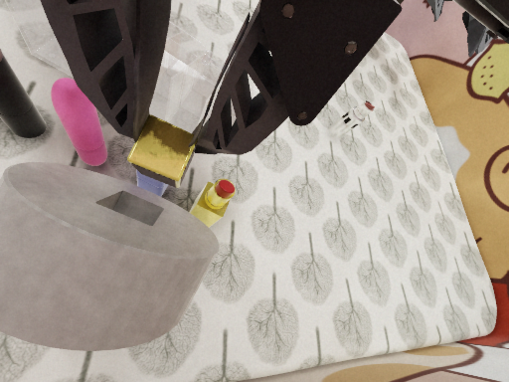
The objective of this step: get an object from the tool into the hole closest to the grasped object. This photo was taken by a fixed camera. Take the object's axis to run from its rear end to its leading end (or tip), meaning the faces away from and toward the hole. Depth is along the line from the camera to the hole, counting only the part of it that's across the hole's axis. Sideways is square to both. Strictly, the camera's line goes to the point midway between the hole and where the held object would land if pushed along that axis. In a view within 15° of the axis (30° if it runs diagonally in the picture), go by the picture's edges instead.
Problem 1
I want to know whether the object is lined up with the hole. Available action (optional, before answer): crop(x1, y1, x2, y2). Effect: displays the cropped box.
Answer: crop(50, 110, 190, 250)
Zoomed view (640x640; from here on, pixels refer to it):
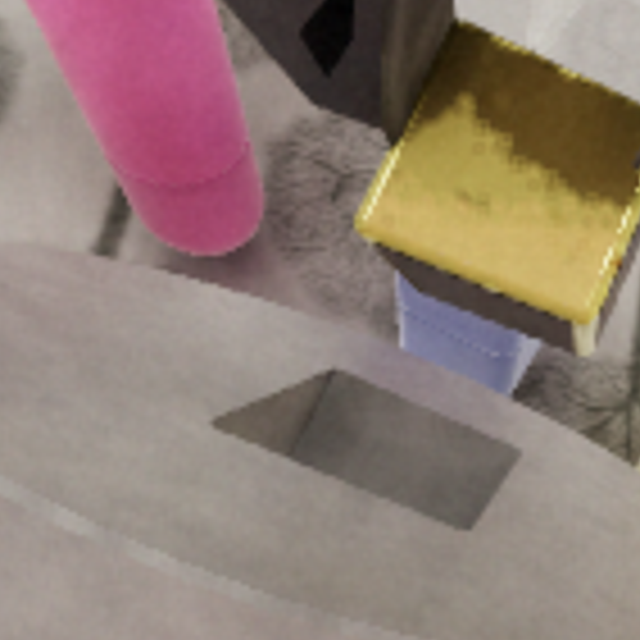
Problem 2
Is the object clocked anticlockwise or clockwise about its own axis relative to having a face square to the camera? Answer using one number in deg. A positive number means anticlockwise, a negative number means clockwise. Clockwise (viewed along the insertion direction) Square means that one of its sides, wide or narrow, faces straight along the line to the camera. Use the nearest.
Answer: -7
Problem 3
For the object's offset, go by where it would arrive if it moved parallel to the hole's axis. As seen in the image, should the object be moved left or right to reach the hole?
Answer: Left
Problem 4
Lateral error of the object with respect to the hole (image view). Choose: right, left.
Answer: Right
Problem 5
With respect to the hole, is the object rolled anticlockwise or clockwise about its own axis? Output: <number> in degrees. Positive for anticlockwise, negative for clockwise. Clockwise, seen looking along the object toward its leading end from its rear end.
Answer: -1
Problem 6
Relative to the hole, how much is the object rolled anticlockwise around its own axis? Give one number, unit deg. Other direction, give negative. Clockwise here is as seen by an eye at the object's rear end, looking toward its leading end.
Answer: -1
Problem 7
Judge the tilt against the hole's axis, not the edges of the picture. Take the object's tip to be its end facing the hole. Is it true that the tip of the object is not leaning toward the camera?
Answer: No
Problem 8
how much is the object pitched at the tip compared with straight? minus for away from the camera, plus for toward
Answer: +13°
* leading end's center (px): (488, 306)
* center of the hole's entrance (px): (393, 439)
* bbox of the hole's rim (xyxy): [203, 367, 523, 533]
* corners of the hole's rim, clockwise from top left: (203, 423), (335, 367), (523, 450), (469, 533)
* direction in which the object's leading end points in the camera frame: [-0.34, 0.92, -0.19]
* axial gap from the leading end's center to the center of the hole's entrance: 16.3 mm
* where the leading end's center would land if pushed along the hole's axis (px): (415, 449)
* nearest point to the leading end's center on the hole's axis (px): (467, 296)
